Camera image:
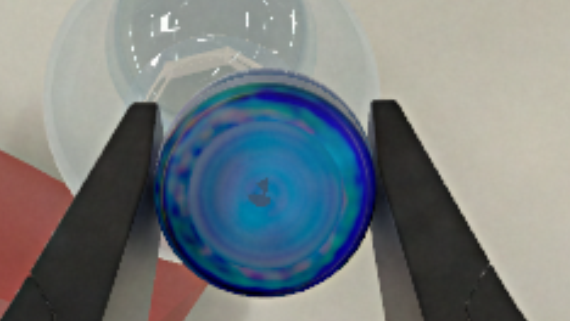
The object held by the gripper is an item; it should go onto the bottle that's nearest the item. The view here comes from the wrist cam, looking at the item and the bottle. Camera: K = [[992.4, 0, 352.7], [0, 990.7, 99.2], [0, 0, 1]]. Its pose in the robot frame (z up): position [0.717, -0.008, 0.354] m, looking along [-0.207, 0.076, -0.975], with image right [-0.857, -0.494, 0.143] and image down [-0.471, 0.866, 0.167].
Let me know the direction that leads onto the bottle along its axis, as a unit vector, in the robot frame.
[0.00, 0.00, -1.00]

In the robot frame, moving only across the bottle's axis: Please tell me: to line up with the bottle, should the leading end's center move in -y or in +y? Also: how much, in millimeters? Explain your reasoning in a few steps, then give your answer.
Move right ≈ -7.3 mm, along [-0.87, -0.50, 0.00]
Move down in the image ≈ -3.6 mm, along [-0.50, 0.87, 0.00]
y: -7.3 × -0.5 + -3.6 × 0.87 = 0.5 mm
Answer: +y, 0.5 mm

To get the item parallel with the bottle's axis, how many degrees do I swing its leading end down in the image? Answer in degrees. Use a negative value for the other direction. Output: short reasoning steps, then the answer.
Leading end at (266,169)
10 mm back along its center line: (266,185)
If it were straight, that would be at (270,185)
The difference has a component of 0.1 px down in the image
At about 6.64 px/mm, that's 0.1 / 6.64 = 0.0 mm
Its rear end leans asin(0.0 / 10) = 0° that way
Answer: 0

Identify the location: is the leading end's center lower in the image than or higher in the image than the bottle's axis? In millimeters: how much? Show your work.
Leading end at (266,169), bottle at (218,140)
Gap along the axis ≈ 6.0 mm
Pushed straight on, it lands at (264,160)
Its miss has a component of 21.7 px down in the image
Scale that way ≈ 6.06 px/mm
Offset = 21.7 / 6.06 = 3.6 mm
Answer: lower, 3.6 mm

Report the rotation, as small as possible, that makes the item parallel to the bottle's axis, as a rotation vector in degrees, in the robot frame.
[2, -3, 0]

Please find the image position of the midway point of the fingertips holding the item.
(253,120)

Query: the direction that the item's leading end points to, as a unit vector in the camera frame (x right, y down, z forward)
[-0.08, -0.17, 0.98]

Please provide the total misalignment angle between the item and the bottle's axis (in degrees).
4°
